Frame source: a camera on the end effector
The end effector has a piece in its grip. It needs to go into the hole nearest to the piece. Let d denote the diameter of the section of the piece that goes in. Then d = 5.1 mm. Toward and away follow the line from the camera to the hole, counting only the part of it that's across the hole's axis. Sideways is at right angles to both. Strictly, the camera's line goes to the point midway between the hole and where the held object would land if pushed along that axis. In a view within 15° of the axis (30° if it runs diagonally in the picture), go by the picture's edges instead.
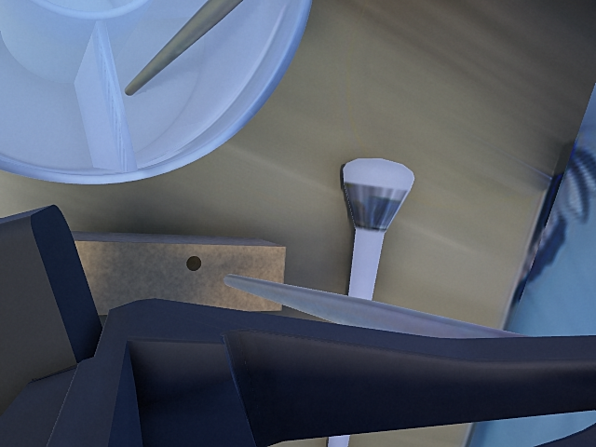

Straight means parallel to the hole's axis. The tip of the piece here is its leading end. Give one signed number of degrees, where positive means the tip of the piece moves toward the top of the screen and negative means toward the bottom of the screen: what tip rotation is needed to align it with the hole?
5.9
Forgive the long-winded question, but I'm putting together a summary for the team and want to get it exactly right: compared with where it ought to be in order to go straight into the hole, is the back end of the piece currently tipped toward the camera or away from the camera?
Away
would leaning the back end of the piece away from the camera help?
no
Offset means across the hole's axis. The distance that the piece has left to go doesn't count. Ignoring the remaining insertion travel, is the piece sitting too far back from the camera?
Yes.
